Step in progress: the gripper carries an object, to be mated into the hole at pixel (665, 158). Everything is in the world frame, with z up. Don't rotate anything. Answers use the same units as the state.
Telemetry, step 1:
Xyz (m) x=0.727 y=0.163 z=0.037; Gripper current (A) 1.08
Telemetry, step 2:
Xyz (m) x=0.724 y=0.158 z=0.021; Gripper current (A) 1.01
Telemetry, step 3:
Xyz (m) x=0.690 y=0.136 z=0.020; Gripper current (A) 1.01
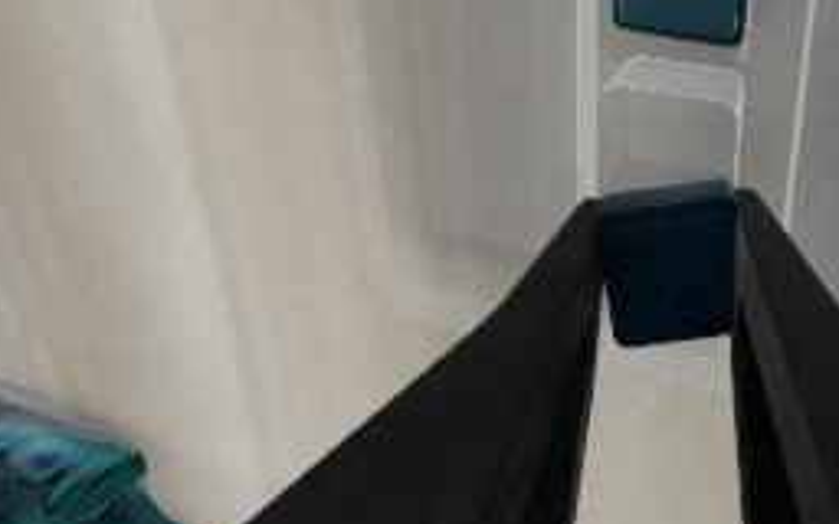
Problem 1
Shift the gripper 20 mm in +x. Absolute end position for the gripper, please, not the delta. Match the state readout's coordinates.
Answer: x=0.710 y=0.136 z=0.020

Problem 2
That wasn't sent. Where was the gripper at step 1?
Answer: x=0.727 y=0.163 z=0.037
